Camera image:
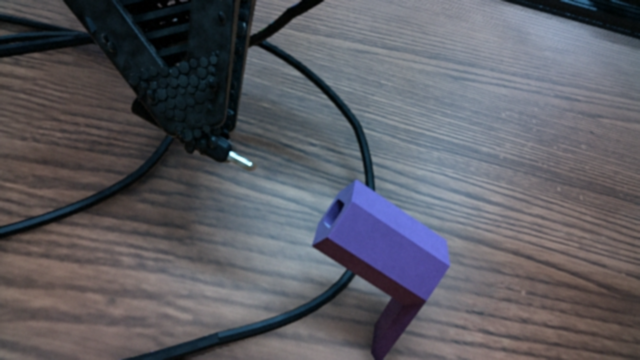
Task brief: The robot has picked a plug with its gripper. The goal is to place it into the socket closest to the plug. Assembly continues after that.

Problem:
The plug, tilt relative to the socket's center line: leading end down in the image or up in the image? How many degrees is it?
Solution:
Up, 4°

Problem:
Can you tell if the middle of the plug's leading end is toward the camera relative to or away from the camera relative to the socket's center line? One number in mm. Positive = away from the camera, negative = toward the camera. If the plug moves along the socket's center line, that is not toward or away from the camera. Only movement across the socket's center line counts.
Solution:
-1

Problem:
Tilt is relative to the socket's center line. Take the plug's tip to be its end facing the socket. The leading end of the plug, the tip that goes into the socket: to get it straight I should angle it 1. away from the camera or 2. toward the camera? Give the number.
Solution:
1

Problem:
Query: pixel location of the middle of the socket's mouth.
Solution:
[333, 212]

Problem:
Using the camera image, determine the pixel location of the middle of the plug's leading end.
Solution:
[254, 168]

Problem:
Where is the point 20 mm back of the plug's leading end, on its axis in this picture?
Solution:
[189, 132]

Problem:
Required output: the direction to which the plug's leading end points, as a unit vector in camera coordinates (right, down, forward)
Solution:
[0.87, 0.49, 0.04]

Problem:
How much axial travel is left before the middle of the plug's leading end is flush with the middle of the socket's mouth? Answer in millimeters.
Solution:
25 mm

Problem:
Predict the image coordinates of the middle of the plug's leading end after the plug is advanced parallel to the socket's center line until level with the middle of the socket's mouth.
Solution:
[331, 218]
